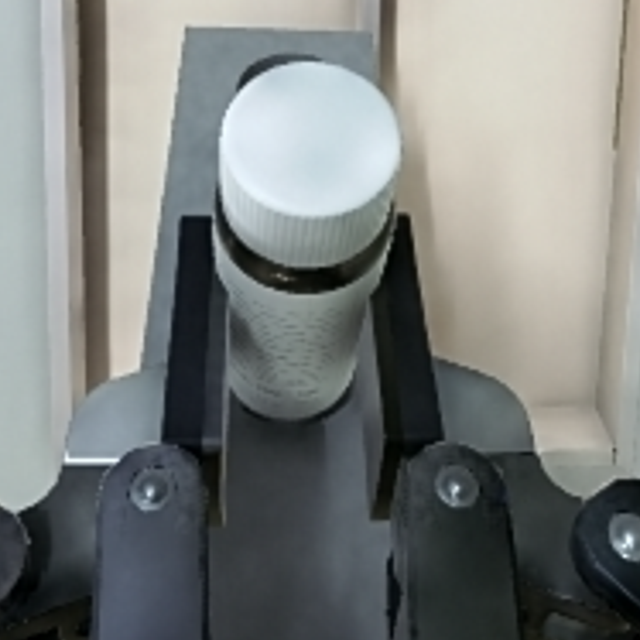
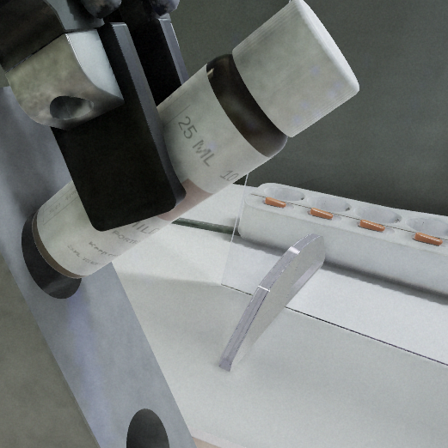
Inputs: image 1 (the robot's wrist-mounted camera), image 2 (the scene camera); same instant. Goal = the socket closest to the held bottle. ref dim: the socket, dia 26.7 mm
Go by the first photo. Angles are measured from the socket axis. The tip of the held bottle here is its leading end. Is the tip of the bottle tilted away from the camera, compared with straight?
Yes

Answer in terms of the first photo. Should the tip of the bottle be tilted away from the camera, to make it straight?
No

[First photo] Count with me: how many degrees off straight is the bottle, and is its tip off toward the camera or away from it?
13 degrees, away from the camera.

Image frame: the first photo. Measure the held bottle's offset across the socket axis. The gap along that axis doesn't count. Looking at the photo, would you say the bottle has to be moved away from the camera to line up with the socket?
Yes
